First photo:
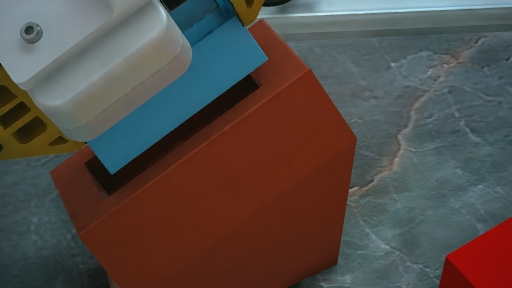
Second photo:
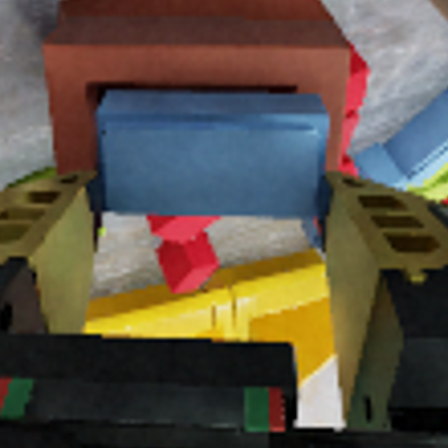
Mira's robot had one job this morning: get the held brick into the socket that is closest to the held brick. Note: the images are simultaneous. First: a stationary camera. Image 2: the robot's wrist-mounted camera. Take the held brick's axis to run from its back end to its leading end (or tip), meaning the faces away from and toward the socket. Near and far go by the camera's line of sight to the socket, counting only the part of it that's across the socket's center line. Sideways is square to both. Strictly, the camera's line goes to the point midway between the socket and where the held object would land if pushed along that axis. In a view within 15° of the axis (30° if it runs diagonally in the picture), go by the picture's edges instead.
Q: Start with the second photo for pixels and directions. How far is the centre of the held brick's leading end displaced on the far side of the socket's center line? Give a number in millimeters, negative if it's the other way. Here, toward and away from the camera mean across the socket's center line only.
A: 0.2

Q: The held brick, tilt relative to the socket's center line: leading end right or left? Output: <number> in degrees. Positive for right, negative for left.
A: 0.8

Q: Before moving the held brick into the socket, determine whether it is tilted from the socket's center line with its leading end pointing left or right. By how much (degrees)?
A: 0.8 deg right

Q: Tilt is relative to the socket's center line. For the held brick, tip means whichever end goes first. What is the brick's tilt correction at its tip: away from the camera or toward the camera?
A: The tip needs 4.1° toward the camera.

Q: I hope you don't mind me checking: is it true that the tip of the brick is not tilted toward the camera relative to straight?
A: Yes
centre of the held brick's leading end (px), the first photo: (180, 103)
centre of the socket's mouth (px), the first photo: (171, 125)
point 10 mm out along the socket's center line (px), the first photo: (155, 103)
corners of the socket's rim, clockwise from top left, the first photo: (84, 163), (235, 53), (262, 85), (103, 200)
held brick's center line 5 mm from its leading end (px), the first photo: (172, 92)
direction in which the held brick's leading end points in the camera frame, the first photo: [0.54, 0.74, 0.40]
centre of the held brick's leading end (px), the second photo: (212, 140)
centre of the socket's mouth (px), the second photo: (190, 131)
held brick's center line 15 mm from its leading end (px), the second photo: (210, 160)
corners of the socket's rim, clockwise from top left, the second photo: (85, 82), (297, 84), (290, 178), (93, 174)
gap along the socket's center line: 4.9 mm
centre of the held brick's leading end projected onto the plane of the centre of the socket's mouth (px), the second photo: (212, 133)
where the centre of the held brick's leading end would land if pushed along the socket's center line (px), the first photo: (188, 114)
